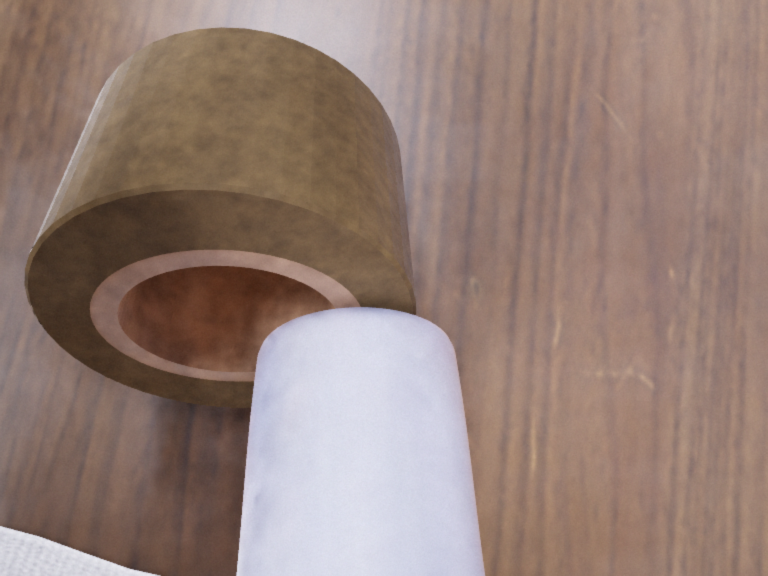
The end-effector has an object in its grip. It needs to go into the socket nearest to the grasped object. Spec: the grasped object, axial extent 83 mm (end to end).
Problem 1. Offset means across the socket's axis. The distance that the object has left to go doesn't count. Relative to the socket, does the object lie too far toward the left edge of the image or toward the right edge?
It lies too far toward the right edge.
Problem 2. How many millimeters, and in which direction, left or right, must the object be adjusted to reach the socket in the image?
22 mm, left
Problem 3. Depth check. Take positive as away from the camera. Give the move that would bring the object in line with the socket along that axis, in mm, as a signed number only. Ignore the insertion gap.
-7
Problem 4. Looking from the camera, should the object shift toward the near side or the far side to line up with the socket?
Near side
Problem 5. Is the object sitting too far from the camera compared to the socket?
Yes
